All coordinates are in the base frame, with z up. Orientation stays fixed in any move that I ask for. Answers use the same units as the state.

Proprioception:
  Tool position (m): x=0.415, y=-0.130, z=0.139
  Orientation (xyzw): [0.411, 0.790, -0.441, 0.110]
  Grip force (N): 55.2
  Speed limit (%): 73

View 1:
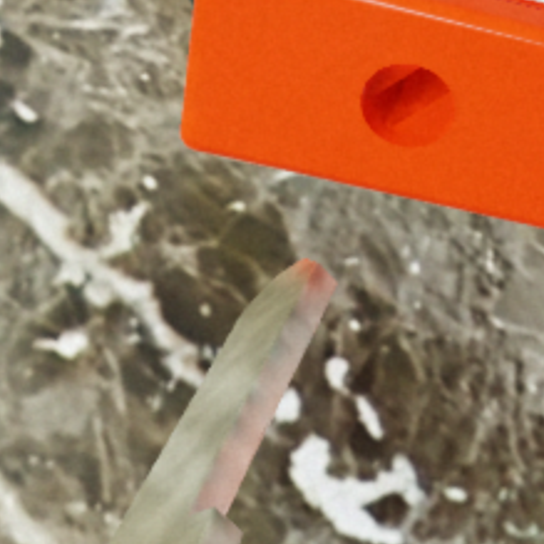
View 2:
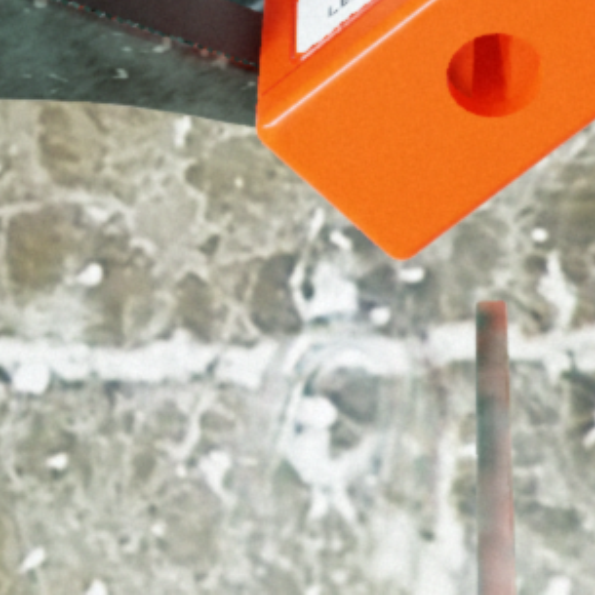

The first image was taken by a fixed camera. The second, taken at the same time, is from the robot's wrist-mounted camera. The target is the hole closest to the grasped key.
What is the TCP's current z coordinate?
0.139
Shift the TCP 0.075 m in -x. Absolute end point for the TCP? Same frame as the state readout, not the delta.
x=0.340, y=-0.130, z=0.139
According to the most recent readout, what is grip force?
55.2 N
